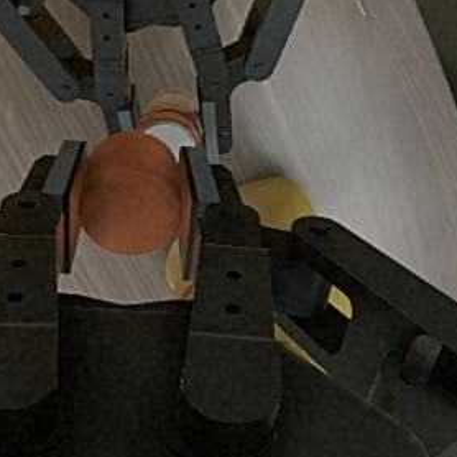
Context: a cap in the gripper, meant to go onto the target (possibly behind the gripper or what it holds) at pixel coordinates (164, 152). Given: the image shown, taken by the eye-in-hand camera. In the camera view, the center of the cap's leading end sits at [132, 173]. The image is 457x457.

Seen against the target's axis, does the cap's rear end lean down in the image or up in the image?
down
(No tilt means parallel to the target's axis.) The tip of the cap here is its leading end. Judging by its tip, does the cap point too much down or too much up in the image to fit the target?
up
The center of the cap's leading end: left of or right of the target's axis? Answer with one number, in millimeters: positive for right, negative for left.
-7
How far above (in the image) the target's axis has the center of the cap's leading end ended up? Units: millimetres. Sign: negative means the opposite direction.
2
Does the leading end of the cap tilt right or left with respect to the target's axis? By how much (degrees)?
left, 5.9°
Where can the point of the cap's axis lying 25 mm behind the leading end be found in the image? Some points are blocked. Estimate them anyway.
[130, 215]
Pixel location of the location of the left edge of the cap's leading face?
[86, 173]
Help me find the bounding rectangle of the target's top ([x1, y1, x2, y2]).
[133, 121, 195, 182]
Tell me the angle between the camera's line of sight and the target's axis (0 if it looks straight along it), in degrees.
13.6°
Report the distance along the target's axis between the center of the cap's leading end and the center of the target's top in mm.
Unclear from nearly end-on: probably 21 to 42 mm. A side view would settle it.
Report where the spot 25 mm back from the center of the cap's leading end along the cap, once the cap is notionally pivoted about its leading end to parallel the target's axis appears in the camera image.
[120, 199]
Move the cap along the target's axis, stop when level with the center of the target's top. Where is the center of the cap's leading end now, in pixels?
[144, 146]
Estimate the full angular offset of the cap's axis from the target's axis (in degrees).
11.5°
